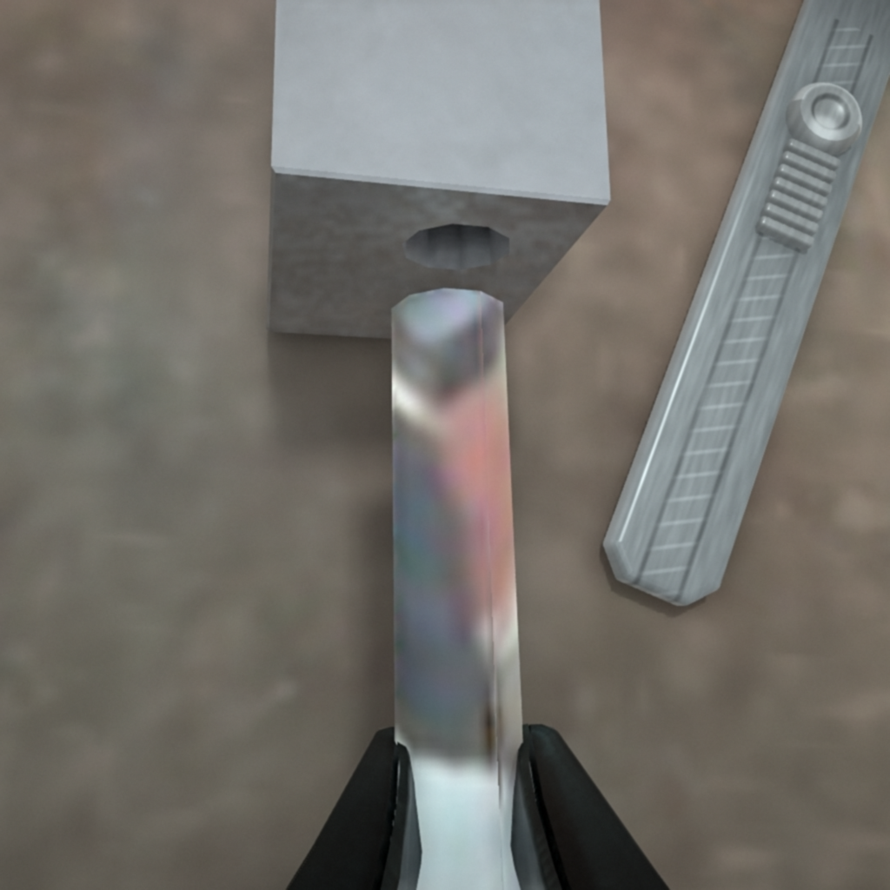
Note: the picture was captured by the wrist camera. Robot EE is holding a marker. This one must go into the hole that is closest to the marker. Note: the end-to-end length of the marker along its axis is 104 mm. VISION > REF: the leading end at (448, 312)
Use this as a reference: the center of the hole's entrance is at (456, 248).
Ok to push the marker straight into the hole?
Not yet. Tilt the marker's tail end 4° further from the camera, pivoting on its leading end. Shift the marker 1 mm to the right and 8 mm further from the camera. Then push it straight in.
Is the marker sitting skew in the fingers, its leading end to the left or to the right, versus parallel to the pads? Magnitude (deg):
0°
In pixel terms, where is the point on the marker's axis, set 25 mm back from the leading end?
(453, 508)
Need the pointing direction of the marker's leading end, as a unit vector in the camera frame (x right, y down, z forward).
[-0.02, -0.96, 0.26]
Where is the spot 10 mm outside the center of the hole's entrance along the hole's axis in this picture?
(457, 317)
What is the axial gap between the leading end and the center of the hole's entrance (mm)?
12 mm
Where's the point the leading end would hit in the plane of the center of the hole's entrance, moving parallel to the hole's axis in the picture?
(446, 222)
